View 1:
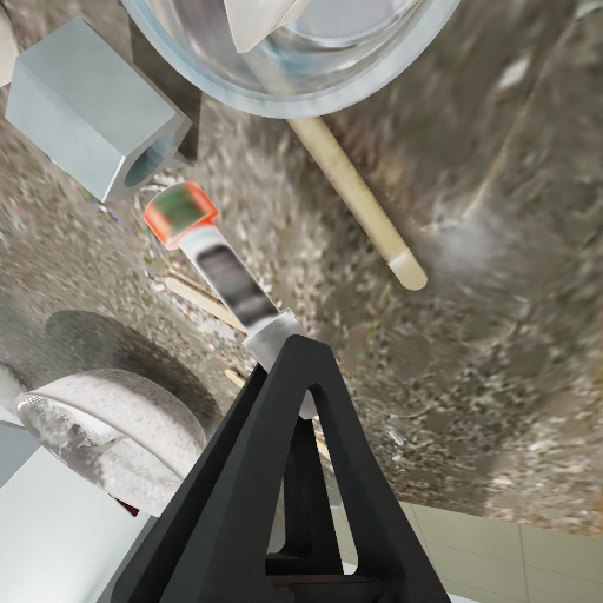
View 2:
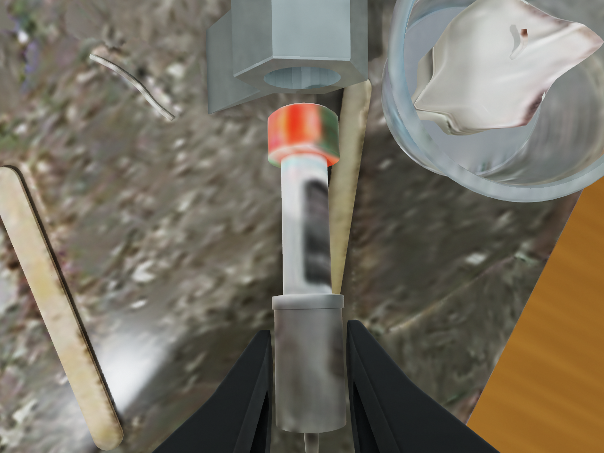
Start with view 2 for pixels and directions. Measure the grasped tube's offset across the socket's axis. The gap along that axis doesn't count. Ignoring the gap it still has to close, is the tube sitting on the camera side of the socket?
Yes
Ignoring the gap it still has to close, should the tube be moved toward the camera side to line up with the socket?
No
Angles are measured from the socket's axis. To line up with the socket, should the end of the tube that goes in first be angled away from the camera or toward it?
toward
